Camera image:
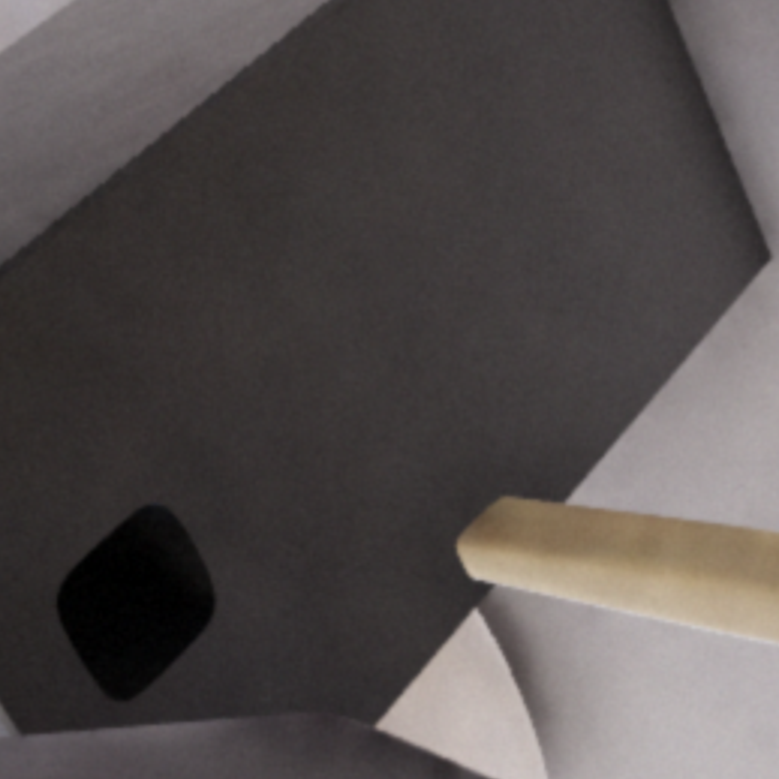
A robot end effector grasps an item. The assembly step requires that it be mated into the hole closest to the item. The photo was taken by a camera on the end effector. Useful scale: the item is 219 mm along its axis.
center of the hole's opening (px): [138, 602]
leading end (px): [486, 536]
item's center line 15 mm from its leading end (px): [661, 566]
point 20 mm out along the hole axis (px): [364, 637]
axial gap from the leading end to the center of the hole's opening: 16.3 mm
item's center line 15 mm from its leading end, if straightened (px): [679, 557]
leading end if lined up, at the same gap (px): [319, 630]
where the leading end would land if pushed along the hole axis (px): [305, 517]

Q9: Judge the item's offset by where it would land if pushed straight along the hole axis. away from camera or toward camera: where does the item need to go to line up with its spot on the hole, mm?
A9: toward camera, 12.8 mm

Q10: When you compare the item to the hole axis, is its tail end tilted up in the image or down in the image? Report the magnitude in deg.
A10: down, 3°

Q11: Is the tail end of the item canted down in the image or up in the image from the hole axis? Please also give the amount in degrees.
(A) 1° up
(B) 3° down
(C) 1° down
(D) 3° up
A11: B

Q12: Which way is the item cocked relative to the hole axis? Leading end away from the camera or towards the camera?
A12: away

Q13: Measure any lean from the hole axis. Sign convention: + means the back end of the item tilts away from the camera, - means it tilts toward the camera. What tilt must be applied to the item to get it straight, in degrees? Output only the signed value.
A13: +6
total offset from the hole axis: 14.4 mm
